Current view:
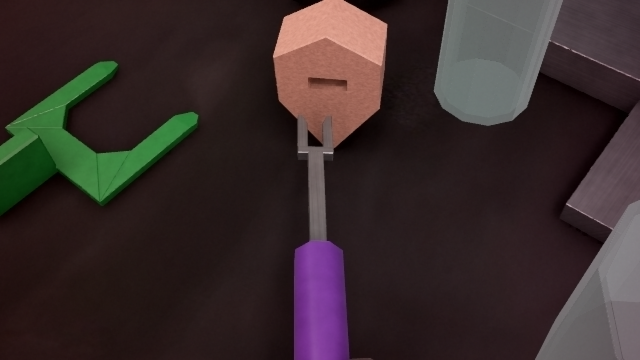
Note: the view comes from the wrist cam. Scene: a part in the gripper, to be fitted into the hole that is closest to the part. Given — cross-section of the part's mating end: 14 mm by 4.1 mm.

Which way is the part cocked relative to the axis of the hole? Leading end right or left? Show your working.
Leading end at (314, 118)
50 mm back along its center line: (317, 211)
If it were straight, that would be at (293, 219)
The difference has a component of 21.5 px right
At about 2.75 px/mm, that's 21.5 / 2.75 = 7.8 mm
Its rear end leans asin(7.8 / 50) = 9° that way, so its leading end points left
=> left
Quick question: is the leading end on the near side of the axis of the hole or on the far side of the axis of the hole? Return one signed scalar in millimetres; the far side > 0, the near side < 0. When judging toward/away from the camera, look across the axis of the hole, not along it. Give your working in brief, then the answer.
Leading end at (314, 118), hole at (327, 84)
Gap along the axis ≈ 11.8 mm
Pushed straight in, it lands at (318, 98)
Its miss has a component of 15.3 px to the far side
Scale that way ≈ 1.67 px/mm
Offset = 15.3 / 1.67 = 9.2 mm
=> 9.2
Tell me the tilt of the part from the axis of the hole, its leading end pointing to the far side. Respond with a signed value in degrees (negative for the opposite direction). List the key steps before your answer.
Leading end at (314, 118)
50 mm back along its center line: (317, 211)
If it were straight, that would be at (293, 219)
The difference has a component of 9.8 px to the near side
At about 1.49 px/mm, that's 9.8 / 1.49 = 6.6 mm
Its rear end leans asin(6.6 / 50) = 8° that way, so its leading end points to the far side
=> 8
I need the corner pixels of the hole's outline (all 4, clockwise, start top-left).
(307, 77), (347, 80), (347, 91), (308, 88)
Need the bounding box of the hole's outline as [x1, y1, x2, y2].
[307, 77, 347, 91]
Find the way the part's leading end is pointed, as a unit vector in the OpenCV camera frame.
[-0.03, -0.73, 0.68]
